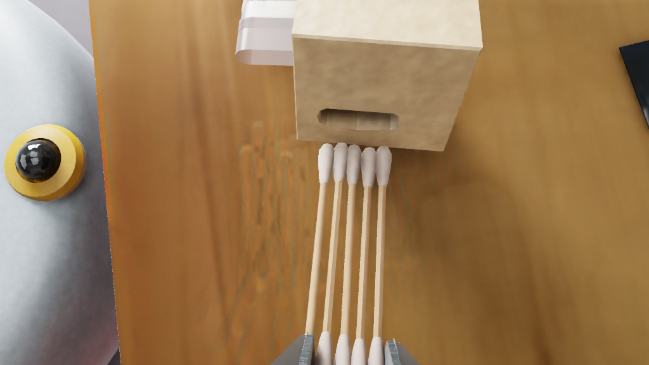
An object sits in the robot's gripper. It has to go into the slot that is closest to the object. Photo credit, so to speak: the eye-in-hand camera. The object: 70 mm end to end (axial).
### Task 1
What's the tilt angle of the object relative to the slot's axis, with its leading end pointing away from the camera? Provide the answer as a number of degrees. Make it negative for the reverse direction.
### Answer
0
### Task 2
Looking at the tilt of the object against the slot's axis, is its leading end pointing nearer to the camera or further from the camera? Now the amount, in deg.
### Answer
0°
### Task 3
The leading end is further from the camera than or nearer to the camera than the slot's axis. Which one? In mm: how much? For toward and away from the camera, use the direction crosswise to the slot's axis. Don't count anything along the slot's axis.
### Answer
2.3 mm further
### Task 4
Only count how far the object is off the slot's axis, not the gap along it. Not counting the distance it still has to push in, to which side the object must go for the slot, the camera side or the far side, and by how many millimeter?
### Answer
To the camera side, 2.3 mm.
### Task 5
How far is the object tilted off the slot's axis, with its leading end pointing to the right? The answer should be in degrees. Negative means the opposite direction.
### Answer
0
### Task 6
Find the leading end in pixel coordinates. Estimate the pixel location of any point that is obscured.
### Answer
(356, 144)
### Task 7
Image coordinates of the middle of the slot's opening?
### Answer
(358, 120)
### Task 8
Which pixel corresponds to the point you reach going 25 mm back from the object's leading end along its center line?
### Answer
(351, 220)
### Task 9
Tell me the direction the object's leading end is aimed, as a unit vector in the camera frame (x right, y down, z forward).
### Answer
[0.08, -0.86, 0.50]
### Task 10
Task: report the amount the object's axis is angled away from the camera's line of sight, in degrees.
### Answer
55
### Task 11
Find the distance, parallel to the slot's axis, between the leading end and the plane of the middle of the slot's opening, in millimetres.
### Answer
7.2 mm
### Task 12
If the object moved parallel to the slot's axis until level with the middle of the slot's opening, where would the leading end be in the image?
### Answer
(357, 125)
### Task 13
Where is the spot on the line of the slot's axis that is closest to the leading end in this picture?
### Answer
(357, 140)
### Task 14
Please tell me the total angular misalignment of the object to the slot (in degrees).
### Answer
0
